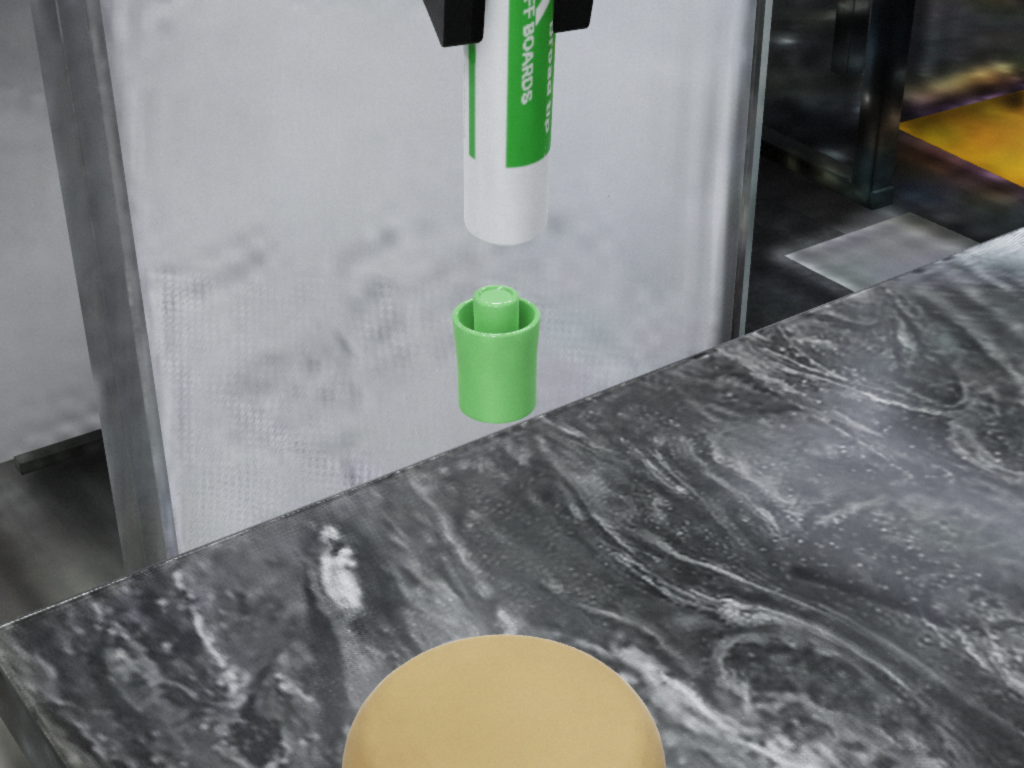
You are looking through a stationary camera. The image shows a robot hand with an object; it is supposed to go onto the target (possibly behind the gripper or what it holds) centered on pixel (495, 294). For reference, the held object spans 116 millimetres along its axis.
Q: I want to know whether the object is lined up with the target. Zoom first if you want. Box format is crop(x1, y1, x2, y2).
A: crop(330, 60, 630, 360)
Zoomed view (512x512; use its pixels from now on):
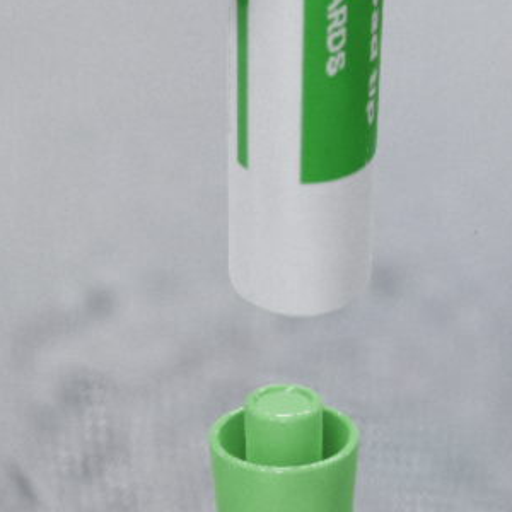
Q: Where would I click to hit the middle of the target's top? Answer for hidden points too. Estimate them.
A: (283, 399)
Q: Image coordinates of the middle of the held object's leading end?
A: (299, 277)
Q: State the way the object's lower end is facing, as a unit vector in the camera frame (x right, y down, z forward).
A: [-0.02, 0.75, 0.67]
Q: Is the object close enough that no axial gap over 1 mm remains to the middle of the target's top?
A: no
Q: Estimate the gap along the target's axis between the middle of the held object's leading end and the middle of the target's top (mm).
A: 16.8
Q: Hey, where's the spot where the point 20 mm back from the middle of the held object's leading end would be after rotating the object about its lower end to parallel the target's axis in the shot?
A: (298, 119)
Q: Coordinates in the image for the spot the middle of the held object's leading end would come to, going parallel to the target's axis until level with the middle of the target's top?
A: (300, 402)
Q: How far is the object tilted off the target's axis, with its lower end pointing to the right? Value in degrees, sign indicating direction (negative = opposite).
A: -1
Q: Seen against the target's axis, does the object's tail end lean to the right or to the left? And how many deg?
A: 1 deg right
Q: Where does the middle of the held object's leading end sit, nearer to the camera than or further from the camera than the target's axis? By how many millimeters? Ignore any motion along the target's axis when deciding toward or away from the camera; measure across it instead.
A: 0.7 mm nearer
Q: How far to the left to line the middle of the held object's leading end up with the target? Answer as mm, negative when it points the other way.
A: 2.1
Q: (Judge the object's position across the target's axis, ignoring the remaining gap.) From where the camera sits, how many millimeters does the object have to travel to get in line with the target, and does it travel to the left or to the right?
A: 2.1 mm, to the left
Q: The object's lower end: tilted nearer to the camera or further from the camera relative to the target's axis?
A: further
